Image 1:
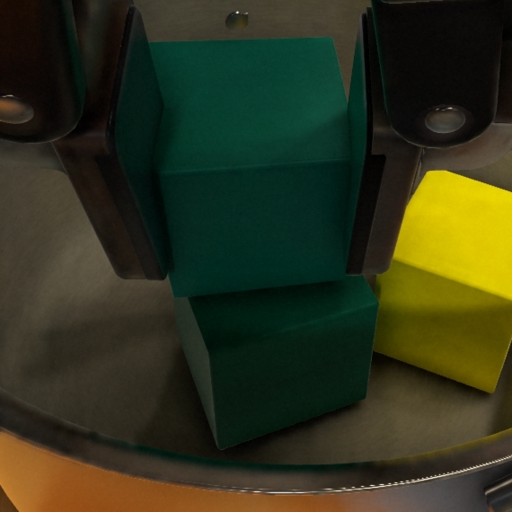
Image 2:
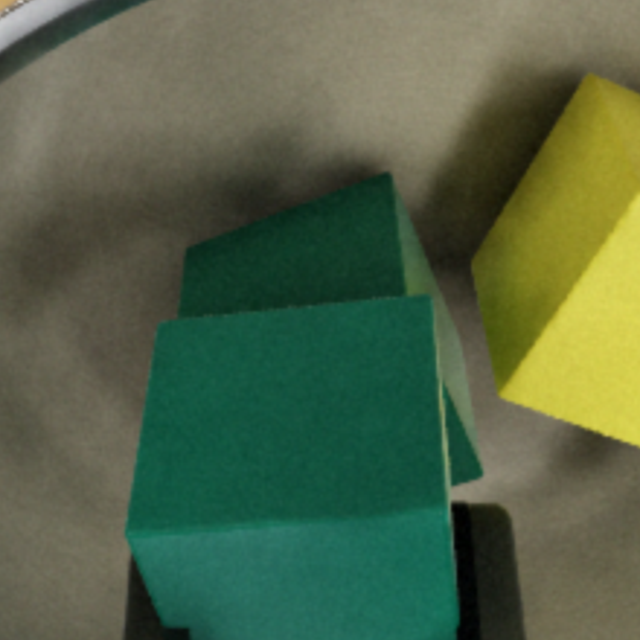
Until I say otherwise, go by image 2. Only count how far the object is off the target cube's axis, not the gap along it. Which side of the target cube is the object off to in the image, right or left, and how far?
Left, 2 mm
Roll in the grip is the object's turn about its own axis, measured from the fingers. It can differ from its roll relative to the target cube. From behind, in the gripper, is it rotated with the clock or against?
against
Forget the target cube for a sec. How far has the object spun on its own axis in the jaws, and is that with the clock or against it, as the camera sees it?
7 degrees against the clock
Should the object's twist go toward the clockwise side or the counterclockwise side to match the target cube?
counterclockwise
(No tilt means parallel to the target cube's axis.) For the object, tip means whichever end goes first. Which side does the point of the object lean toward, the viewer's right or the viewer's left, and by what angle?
The viewer's right, 2°
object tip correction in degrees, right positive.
-2
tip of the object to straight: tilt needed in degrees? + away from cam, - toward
+6°
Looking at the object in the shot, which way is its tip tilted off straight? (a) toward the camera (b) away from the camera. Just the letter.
a
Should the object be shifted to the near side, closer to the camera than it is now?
No
